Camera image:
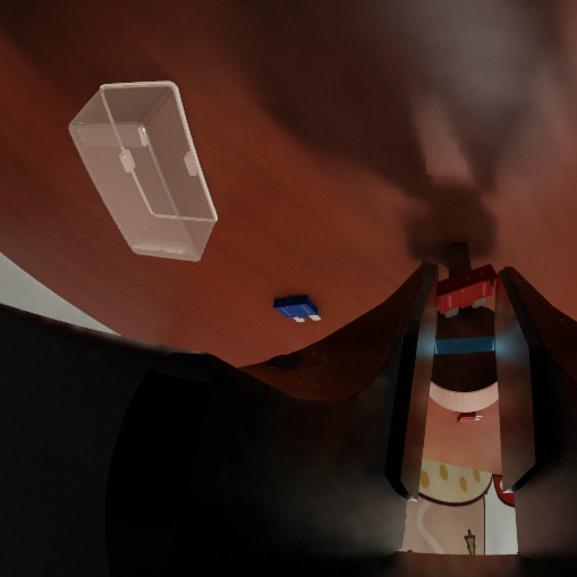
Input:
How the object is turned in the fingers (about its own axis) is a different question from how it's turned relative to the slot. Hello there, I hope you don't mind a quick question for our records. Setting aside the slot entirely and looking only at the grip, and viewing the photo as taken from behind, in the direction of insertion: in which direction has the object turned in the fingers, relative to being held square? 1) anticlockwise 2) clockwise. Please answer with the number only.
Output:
1
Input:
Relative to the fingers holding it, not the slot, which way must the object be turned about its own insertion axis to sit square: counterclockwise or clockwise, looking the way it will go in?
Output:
Clockwise
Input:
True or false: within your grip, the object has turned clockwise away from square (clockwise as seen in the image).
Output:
False
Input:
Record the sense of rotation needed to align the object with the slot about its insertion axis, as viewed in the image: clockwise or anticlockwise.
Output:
clockwise
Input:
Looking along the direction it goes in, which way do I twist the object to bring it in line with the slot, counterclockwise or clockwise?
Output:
Twist it 20° clockwise.
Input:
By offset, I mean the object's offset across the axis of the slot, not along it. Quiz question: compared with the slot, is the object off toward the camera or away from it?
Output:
Away from it
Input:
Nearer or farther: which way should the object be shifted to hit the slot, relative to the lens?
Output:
Nearer
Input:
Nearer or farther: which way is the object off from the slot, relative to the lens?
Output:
Farther
